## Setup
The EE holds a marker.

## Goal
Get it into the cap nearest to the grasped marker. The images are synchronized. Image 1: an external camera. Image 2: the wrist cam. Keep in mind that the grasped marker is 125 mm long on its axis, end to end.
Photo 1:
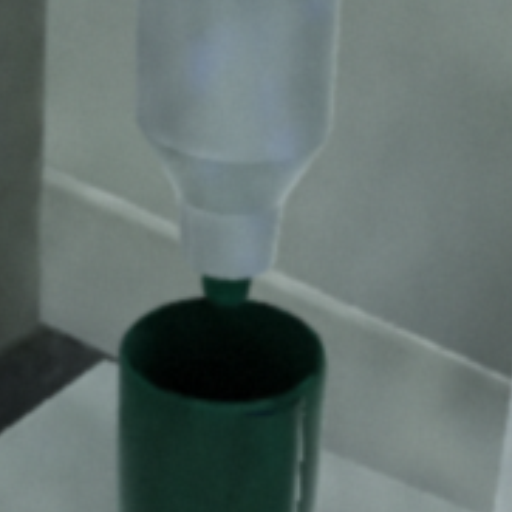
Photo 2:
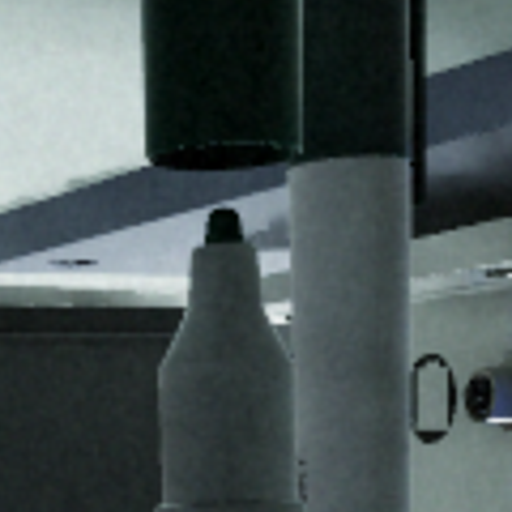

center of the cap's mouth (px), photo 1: (225, 350)
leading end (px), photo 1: (225, 303)
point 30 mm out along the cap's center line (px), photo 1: (250, 16)
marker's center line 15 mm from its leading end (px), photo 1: (234, 132)
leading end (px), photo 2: (223, 207)
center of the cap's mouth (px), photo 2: (223, 156)
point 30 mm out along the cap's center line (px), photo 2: (235, 456)
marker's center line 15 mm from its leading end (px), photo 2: (227, 357)
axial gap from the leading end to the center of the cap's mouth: 4.9 mm
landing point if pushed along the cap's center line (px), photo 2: (221, 157)
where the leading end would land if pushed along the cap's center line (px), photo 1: (221, 354)

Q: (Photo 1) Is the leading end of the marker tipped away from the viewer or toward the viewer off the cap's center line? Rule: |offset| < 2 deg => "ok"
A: toward

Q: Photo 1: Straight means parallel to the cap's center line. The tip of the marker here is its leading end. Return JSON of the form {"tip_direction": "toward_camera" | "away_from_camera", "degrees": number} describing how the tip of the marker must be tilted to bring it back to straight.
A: {"tip_direction": "away_from_camera", "degrees": 4}

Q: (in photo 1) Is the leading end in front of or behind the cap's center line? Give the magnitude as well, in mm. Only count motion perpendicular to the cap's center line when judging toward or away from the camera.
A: in front, 0.5 mm

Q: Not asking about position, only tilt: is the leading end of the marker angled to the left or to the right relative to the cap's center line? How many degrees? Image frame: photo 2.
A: right, 1 deg

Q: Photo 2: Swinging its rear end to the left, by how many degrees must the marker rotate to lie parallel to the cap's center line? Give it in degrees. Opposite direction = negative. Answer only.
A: -1

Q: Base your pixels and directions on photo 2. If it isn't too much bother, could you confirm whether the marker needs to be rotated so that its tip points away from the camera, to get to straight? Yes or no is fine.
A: No

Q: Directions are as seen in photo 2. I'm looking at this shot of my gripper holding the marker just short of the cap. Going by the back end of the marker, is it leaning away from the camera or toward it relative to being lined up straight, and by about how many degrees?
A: Toward the camera, 4°
